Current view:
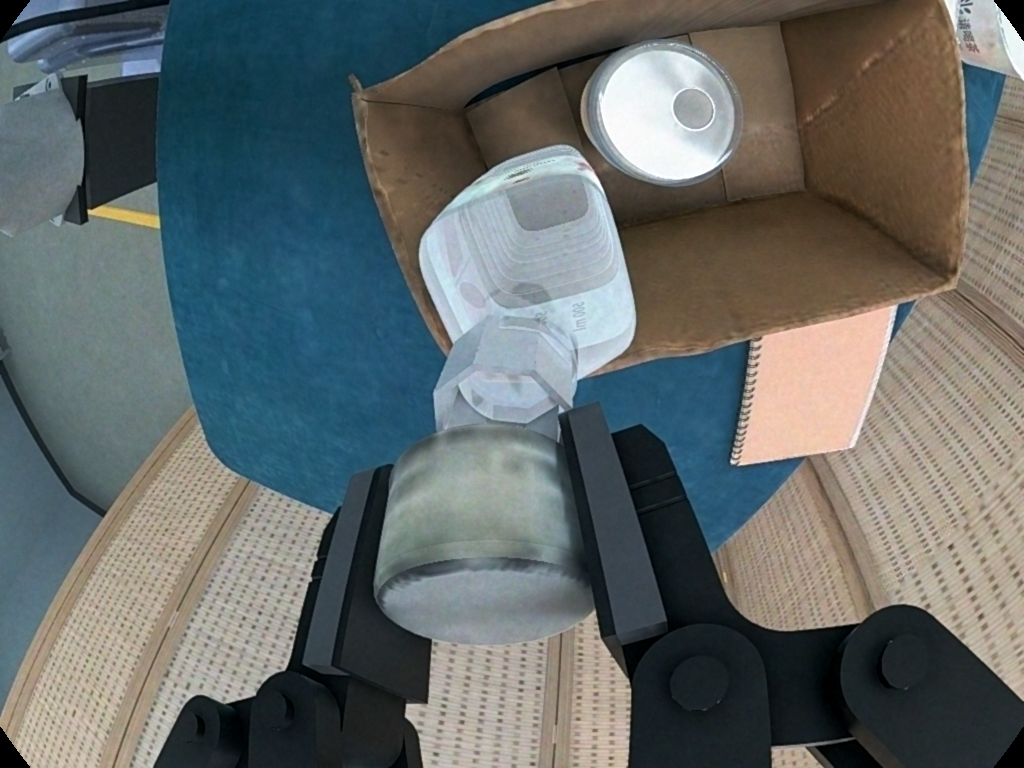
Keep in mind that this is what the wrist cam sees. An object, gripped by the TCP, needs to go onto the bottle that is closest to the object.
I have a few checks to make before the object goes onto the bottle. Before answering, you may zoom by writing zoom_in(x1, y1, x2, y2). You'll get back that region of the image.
zoom_in(240, 280, 640, 680)
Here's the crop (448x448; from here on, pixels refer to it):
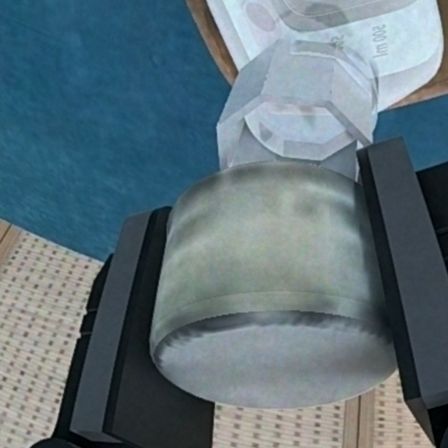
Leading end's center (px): [276, 241]
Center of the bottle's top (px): [292, 159]
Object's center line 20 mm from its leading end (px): [278, 365]
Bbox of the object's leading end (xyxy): [167, 159, 385, 298]
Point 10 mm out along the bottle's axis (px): [284, 204]
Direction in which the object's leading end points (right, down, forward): [-0.05, -0.59, 0.80]
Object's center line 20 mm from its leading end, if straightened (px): [254, 364]
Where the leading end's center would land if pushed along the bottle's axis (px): [288, 178]

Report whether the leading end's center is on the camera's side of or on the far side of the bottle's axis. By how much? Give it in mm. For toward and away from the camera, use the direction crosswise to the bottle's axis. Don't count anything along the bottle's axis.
Far side, 4.4 mm

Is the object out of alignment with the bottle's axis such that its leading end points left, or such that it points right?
Left

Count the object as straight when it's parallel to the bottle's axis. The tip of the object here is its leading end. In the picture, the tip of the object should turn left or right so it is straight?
right
